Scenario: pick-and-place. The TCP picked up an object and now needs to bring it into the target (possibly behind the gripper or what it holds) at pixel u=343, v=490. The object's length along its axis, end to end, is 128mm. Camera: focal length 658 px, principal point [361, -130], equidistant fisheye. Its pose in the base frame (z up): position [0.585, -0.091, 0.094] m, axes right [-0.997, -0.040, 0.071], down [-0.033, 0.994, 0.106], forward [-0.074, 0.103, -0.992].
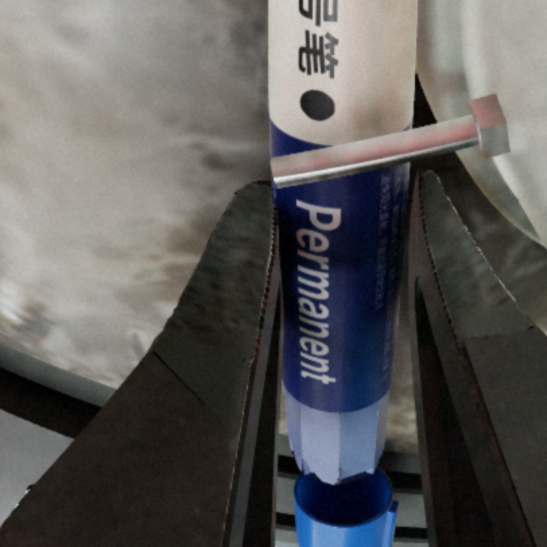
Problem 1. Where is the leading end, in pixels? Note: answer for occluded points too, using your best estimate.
[337, 450]
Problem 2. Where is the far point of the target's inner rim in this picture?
[344, 457]
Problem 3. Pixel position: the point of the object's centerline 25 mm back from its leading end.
[338, 380]
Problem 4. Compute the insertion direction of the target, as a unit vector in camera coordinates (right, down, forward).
[-0.04, 1.00, 0.06]
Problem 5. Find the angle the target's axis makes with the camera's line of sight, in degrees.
32.5
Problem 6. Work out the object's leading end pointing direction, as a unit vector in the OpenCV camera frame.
[-0.03, 0.99, 0.12]
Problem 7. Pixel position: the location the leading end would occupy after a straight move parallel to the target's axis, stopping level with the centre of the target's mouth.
[336, 484]
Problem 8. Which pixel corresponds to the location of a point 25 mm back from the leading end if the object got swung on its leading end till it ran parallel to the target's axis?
[339, 375]
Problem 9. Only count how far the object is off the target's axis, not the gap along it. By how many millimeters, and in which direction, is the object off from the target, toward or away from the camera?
1.6 mm away from the camera
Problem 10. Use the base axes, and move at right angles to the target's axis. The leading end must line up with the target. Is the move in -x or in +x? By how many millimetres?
1.4 mm -x
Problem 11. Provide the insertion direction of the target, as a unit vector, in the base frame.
[0.00, 1.00, 0.04]
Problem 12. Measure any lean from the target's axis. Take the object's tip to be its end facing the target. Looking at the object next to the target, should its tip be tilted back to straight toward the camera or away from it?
Its tip should be tilted back toward the camera.
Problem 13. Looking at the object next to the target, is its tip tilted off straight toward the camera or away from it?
Its tip is tilted off away from the camera.
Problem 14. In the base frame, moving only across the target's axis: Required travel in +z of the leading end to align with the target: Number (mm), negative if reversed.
1.7
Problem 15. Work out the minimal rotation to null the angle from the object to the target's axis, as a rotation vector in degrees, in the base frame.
[3, 0, -1]
